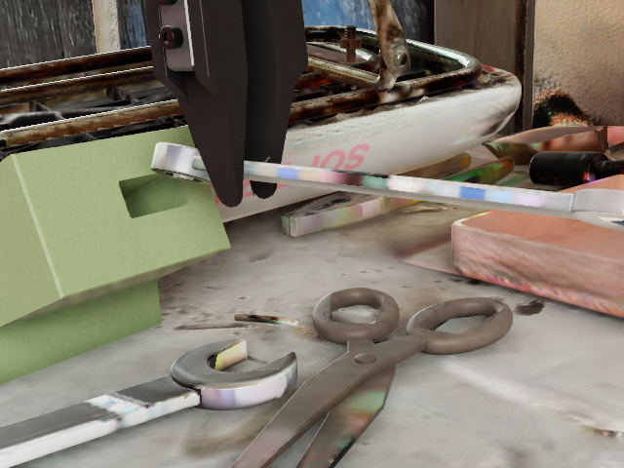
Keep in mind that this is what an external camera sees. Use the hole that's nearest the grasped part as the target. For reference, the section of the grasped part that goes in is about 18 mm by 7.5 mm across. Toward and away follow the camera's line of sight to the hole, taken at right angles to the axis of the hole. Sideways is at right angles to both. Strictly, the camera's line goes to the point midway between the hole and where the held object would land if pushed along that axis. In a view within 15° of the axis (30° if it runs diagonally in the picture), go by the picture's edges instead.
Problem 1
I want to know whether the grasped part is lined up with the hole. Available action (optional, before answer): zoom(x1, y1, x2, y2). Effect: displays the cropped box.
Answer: zoom(0, 0, 330, 330)
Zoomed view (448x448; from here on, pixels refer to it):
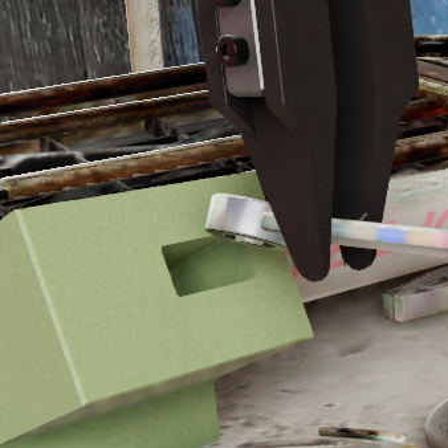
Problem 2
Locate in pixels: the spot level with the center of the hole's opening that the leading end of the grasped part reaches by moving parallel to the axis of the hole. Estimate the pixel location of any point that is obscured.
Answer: [200, 232]
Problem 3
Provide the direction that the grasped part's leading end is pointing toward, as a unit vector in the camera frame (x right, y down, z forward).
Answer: [-0.77, -0.12, 0.63]
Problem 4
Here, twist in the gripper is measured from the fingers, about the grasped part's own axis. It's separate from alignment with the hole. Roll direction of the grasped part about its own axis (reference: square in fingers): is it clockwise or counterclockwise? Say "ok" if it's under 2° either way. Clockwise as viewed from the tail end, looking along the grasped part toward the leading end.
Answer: Clockwise
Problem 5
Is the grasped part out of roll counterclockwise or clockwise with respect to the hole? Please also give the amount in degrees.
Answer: Clockwise, 22°
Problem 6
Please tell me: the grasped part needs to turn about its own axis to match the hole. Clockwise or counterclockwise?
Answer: Counterclockwise
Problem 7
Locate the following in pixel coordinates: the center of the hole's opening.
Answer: [210, 262]
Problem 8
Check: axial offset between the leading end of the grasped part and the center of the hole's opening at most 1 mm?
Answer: No
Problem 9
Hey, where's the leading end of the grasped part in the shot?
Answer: [222, 219]
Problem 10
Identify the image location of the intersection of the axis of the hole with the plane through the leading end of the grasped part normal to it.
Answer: [232, 250]
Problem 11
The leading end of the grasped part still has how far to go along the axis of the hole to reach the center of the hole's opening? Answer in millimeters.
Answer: 8 mm
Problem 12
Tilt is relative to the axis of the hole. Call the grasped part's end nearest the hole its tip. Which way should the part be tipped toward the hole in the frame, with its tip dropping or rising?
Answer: dropping
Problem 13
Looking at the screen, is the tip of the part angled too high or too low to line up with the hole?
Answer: Too high
